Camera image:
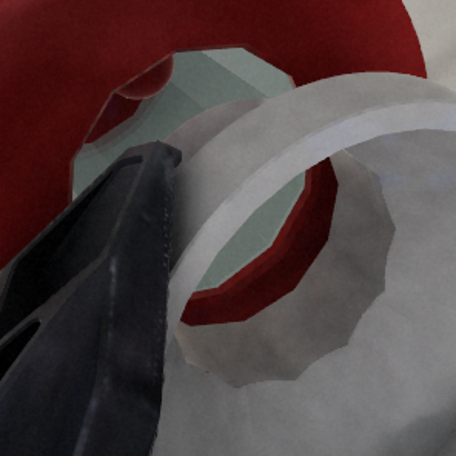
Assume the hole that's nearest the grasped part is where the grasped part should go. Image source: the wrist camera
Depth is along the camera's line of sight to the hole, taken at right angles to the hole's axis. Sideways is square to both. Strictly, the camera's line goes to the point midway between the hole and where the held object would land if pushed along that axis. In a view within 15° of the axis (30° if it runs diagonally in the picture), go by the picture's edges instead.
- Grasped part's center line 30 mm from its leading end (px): (342, 323)
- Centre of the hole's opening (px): (202, 181)

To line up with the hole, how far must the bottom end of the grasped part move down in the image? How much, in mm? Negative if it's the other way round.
-0.2

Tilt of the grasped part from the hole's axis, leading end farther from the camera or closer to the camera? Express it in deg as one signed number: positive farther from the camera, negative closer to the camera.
1

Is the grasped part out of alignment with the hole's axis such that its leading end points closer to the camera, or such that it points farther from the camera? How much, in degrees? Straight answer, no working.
Farther, 1 deg

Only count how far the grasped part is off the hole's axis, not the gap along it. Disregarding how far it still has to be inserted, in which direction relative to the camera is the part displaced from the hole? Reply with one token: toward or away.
away
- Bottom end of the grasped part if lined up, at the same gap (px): (223, 201)
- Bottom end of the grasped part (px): (236, 216)

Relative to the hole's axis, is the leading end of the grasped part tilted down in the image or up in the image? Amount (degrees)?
Up, 1 deg
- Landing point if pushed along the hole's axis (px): (215, 195)
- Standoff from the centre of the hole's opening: 7.5 mm
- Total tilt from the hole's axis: 1 deg
